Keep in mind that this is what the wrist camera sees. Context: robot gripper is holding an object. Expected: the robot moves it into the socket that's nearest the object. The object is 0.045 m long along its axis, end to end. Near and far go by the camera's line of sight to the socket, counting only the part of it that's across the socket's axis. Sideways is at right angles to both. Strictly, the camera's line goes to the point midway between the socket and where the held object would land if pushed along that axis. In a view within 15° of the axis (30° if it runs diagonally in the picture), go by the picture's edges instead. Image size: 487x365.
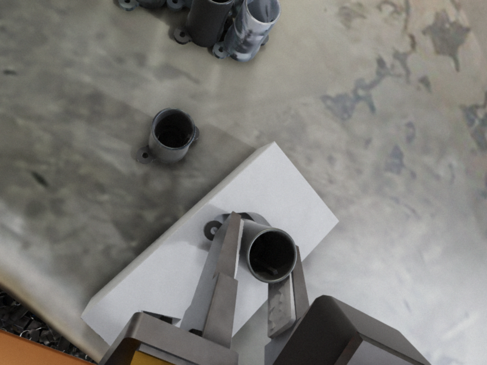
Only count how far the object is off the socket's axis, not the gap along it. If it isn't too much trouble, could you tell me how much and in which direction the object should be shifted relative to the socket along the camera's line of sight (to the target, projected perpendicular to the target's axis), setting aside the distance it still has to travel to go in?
7 mm away from the camera

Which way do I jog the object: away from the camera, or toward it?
away

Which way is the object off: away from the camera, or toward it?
toward

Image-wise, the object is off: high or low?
Low
